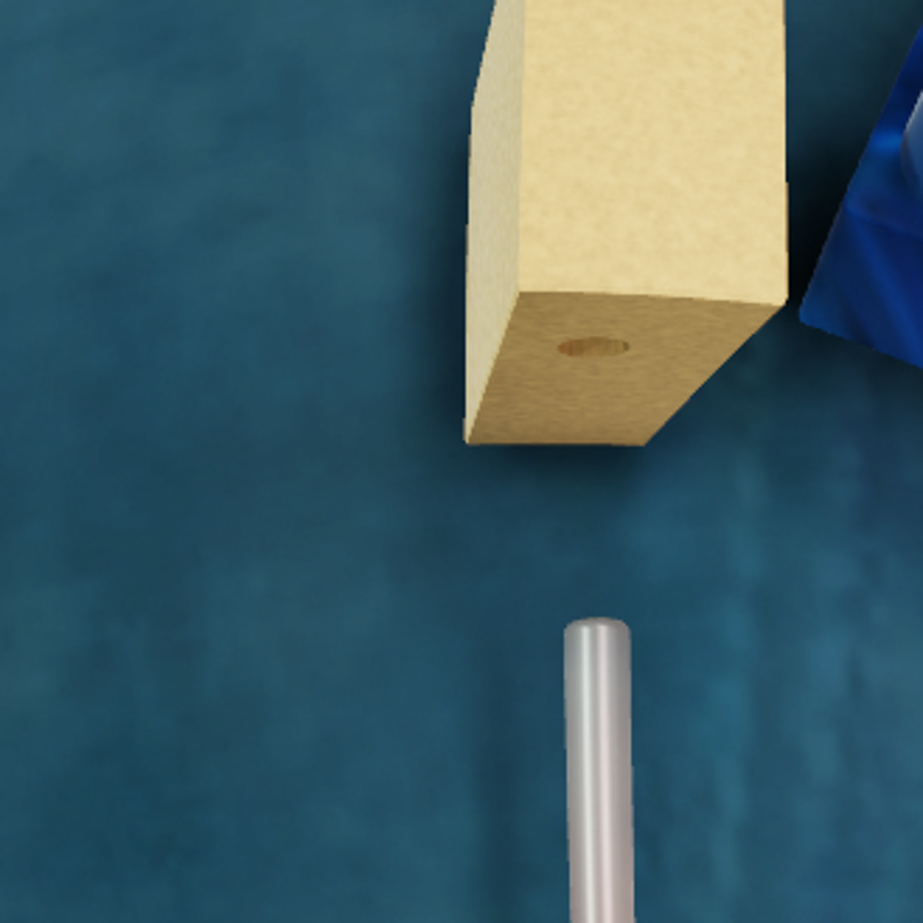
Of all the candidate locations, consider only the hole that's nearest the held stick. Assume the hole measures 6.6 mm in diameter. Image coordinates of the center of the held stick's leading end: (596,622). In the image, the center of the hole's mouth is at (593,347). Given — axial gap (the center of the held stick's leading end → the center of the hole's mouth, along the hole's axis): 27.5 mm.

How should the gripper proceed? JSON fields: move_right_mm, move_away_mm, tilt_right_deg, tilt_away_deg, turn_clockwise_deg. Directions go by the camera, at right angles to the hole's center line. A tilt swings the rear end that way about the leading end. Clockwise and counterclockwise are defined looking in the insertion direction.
{"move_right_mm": -0.2, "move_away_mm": 1.7, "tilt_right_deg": 0, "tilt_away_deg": 7, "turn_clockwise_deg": 0}

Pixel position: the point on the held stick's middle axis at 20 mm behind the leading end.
(600,836)

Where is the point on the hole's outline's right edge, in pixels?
(630,347)

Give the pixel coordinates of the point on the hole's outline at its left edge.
(556,348)

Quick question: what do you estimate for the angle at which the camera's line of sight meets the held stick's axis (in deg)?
78°

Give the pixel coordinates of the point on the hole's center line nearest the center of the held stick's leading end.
(594,624)

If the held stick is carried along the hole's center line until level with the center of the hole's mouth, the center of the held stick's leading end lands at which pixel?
(596,342)
